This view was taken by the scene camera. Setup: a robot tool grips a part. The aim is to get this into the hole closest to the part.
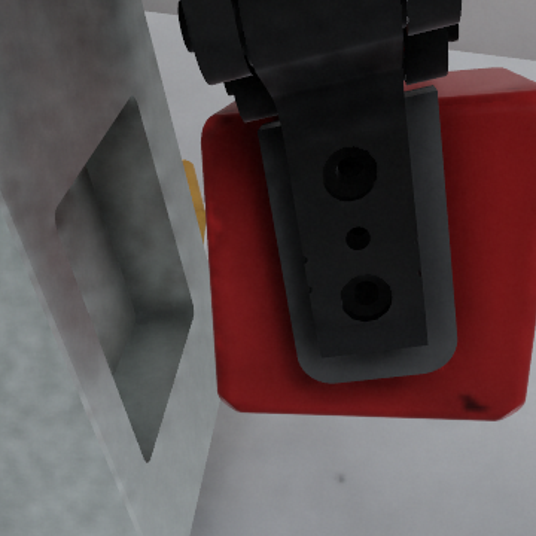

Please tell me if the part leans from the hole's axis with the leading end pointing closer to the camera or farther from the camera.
Closer

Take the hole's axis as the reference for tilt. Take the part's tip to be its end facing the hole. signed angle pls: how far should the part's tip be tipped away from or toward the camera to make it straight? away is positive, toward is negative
+2°

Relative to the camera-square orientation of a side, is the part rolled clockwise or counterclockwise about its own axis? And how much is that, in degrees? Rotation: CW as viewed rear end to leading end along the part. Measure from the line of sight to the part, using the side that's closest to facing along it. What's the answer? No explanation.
Counterclockwise, 15°

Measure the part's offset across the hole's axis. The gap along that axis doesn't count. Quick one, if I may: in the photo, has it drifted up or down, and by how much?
Up, 4.0 mm

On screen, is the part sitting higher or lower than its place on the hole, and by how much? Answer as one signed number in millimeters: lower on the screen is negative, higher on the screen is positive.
+4.0 mm

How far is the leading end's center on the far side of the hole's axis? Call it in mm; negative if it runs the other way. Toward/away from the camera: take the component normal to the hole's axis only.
-0.3

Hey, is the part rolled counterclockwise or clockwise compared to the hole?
Clockwise

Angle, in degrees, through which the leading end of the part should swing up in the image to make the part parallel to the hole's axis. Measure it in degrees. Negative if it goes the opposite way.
-6

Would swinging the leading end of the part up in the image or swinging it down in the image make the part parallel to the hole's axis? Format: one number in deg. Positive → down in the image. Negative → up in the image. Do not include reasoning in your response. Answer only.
6
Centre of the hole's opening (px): (140, 275)
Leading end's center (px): (232, 240)
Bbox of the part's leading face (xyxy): [196, 89, 255, 415]
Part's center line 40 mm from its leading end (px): (468, 232)
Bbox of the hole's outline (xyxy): [51, 91, 195, 469]
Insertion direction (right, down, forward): [-0.94, 0.07, 0.34]
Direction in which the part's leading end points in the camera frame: [-0.96, -0.03, 0.28]
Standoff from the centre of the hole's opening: 18.5 mm
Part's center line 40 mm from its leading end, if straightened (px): (469, 206)
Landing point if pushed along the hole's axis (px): (137, 253)
